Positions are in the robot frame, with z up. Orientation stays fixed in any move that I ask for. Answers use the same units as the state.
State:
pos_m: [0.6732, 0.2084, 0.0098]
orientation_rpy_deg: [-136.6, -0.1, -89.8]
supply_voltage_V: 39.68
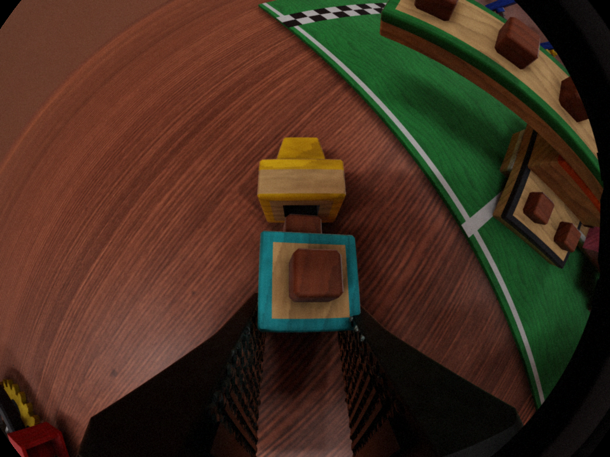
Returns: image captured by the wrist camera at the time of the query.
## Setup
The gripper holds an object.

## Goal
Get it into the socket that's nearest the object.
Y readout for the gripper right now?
0.2084 m
